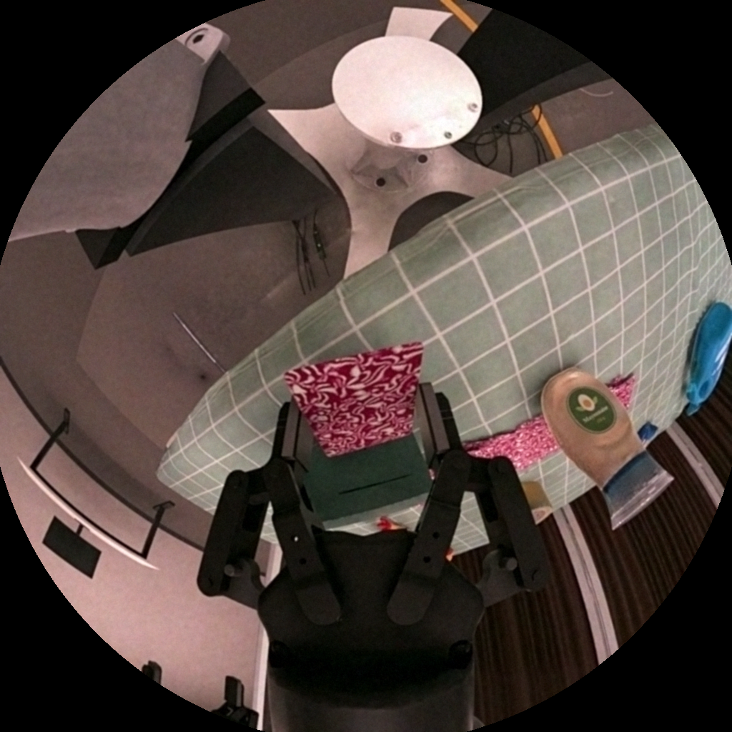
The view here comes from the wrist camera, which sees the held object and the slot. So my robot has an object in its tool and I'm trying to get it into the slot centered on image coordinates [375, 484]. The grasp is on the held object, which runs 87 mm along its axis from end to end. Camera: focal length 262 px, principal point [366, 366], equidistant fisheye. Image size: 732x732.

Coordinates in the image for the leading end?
[369, 446]

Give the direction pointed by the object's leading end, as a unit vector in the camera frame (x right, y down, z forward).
[0.08, 0.64, 0.76]

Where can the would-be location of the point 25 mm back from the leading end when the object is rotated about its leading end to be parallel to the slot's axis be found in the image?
[367, 428]

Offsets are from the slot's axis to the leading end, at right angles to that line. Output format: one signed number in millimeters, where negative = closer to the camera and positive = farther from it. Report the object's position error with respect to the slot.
16.3

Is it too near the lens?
No

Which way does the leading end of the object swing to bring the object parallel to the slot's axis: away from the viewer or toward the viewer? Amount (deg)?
Toward, 1 degree

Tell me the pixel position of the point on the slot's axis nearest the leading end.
[373, 469]

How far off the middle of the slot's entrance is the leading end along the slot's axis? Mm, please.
Hard to tell from this far: probably 19 to 40 mm. A closer look would settle it.

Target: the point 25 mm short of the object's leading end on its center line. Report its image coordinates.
[366, 429]
